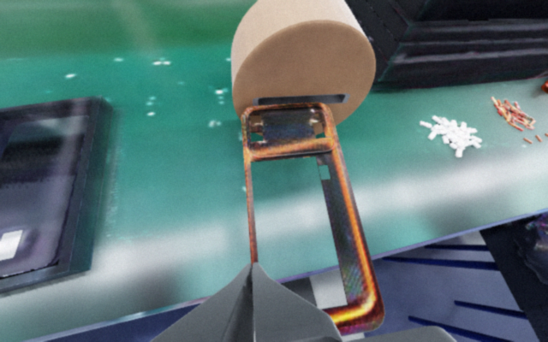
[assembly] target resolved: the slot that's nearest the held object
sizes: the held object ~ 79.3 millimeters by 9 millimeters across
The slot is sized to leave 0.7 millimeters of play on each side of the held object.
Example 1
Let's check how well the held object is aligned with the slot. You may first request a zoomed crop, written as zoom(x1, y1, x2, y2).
zoom(170, 50, 460, 340)
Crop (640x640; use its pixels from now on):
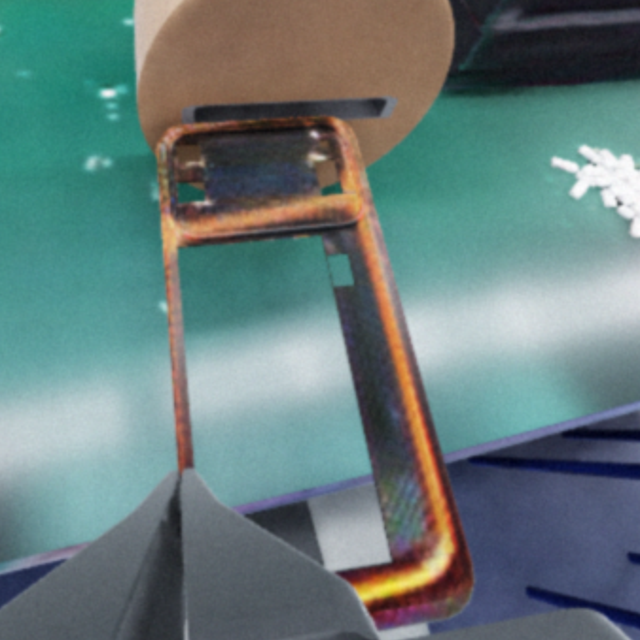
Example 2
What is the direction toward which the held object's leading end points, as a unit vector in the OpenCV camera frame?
[-0.12, -0.93, 0.34]
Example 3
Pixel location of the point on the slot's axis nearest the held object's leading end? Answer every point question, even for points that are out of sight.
(293, 120)
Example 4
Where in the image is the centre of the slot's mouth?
(291, 112)
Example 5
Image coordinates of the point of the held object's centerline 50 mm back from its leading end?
(272, 236)
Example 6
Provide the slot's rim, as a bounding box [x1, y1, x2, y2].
[193, 97, 389, 126]
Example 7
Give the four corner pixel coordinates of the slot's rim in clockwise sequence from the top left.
(193, 106), (389, 97), (379, 117), (194, 126)
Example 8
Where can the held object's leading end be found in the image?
(253, 125)
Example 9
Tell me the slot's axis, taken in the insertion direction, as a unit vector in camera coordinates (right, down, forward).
[-0.13, -0.89, 0.43]
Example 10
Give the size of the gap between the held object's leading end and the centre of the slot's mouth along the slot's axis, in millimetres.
4 mm
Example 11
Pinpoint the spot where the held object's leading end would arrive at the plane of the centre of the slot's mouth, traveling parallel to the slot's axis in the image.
(252, 117)
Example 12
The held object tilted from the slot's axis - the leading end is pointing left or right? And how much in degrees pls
right, 2 degrees
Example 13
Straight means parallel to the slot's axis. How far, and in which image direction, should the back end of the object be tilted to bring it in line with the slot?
2° to the right
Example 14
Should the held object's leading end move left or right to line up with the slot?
right
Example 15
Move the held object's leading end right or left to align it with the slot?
right
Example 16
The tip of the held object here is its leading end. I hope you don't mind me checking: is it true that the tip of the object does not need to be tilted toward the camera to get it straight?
Yes
